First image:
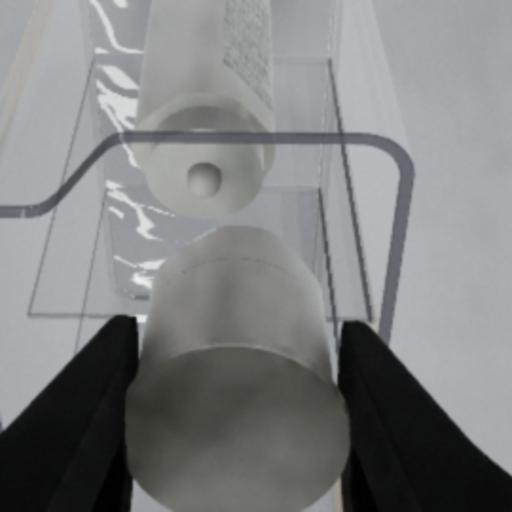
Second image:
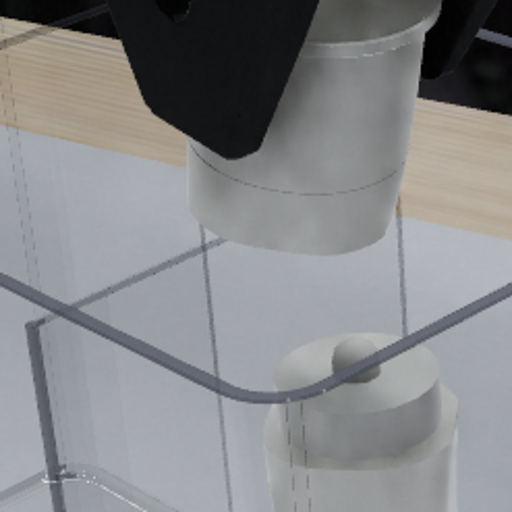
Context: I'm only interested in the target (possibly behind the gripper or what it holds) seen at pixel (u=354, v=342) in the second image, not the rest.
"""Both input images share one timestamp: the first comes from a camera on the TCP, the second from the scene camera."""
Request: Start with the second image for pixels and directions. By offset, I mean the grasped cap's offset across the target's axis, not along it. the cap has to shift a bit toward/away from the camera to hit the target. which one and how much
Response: away, 1.7 mm
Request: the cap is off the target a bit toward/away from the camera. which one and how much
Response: toward, 1.7 mm
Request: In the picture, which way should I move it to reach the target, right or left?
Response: right
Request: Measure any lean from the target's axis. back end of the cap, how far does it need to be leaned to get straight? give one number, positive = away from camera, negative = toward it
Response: +8.9°
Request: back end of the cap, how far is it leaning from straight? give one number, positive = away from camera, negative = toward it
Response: -8.9°
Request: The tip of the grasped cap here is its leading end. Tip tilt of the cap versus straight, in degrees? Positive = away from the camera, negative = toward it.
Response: +8.9°
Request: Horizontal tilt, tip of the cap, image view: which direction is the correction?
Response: Right
